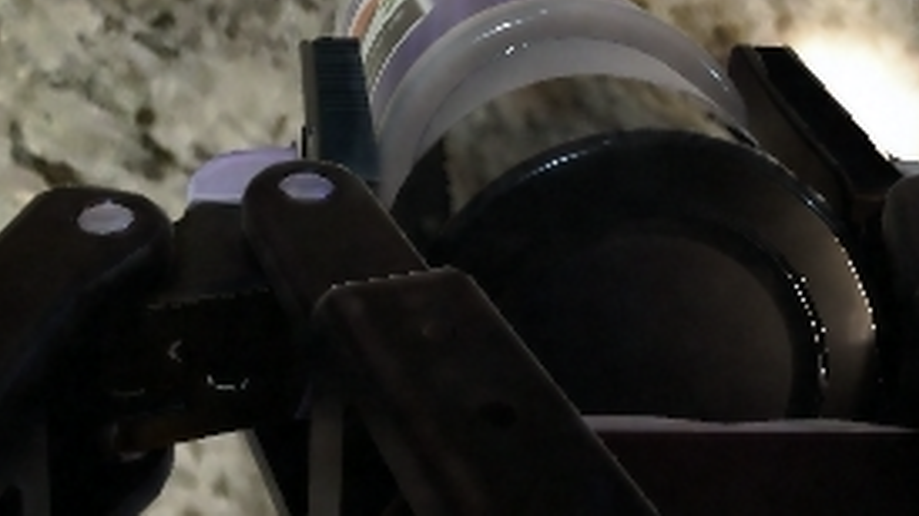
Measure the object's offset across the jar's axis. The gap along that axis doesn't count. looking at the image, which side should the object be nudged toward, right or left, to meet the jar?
right

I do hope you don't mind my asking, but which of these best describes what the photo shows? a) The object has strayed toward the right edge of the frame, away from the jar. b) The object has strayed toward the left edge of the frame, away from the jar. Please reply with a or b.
b

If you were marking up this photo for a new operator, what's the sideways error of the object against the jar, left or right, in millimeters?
Left, 3 mm

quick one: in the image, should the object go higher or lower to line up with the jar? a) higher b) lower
a

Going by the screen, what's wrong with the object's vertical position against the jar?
It's low
